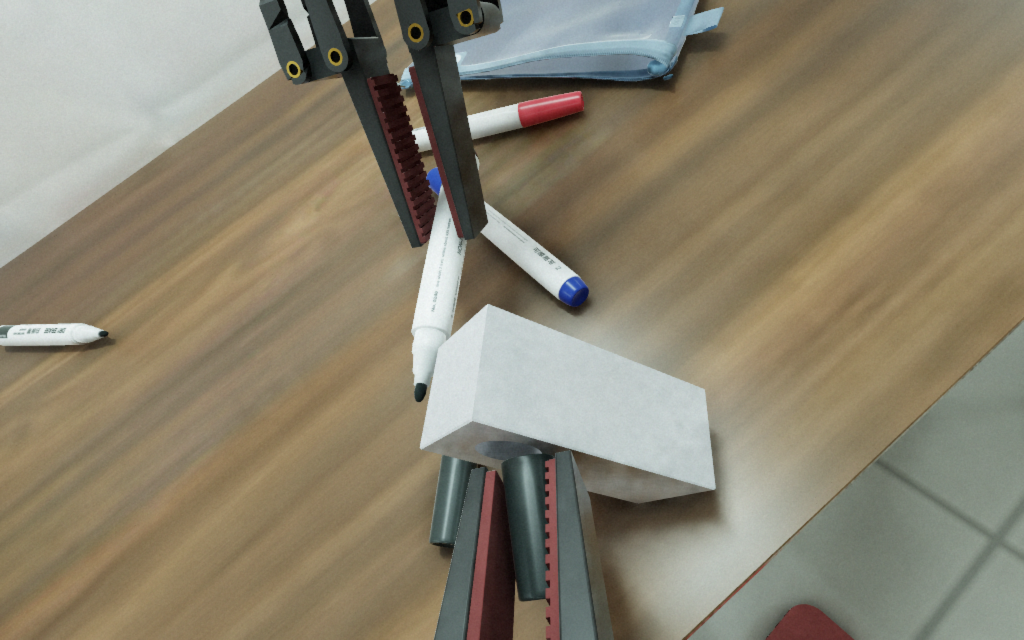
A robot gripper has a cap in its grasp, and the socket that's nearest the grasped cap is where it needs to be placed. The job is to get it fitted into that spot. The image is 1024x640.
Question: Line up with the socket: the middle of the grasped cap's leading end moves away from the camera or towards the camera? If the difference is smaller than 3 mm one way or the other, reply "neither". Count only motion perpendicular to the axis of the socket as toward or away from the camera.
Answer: neither
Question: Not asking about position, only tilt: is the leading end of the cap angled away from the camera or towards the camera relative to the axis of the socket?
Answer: towards
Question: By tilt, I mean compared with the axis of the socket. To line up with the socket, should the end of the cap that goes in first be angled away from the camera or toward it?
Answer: away
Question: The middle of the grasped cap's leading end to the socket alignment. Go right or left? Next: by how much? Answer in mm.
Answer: left, 6 mm
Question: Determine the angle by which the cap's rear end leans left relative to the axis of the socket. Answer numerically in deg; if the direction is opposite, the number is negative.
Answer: -12
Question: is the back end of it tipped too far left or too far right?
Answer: right
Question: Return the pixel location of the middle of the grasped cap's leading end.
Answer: (527, 460)
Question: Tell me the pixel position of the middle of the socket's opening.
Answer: (508, 451)
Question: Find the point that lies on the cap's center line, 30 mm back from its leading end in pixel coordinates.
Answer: (541, 567)
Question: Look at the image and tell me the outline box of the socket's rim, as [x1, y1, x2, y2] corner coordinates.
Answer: [475, 440, 542, 461]
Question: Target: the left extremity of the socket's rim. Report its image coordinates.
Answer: (474, 448)
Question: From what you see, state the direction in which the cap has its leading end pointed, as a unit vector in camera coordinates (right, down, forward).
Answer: [-0.12, -0.87, 0.47]
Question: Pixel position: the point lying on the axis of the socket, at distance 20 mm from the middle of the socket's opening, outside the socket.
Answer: (501, 518)
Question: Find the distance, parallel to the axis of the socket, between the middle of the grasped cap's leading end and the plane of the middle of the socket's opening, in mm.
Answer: 2 mm
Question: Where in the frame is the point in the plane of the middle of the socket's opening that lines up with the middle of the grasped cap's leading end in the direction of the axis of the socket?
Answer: (528, 452)
